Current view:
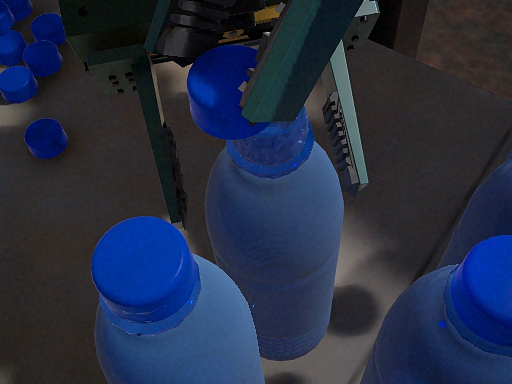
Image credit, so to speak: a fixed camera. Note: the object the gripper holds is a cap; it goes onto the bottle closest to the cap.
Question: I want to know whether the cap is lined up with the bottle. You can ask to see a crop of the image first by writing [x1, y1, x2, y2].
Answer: [100, 0, 360, 260]
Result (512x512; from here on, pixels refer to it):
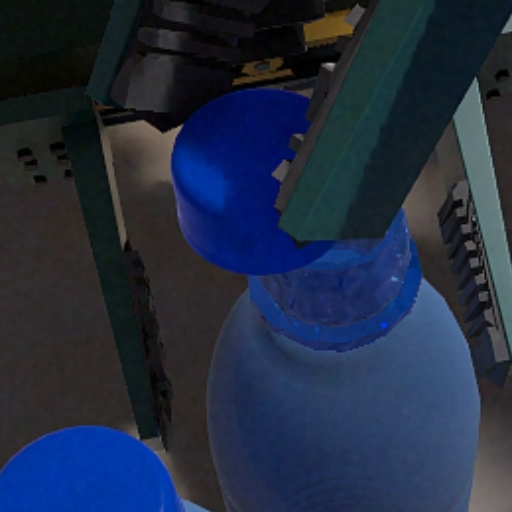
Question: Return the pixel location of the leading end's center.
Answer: [265, 205]
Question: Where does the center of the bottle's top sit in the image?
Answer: [329, 213]
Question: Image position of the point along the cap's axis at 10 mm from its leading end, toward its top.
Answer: [259, 164]
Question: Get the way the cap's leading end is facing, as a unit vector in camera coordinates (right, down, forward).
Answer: [0.06, 0.53, 0.84]
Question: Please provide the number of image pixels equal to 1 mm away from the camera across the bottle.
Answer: 4.6
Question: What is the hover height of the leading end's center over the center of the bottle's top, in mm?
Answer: 2 mm
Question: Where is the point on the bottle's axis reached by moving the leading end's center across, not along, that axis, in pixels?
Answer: [329, 206]
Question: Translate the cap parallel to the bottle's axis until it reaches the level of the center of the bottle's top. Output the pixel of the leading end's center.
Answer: [266, 212]
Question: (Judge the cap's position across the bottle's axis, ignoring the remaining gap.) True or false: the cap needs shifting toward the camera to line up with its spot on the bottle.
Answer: True
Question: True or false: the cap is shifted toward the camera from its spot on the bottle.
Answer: False
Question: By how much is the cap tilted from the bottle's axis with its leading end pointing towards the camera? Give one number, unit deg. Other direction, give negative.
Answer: 0
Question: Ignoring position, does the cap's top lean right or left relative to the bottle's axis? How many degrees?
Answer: 0 degrees
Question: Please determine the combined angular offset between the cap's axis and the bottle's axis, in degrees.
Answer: 0 degrees
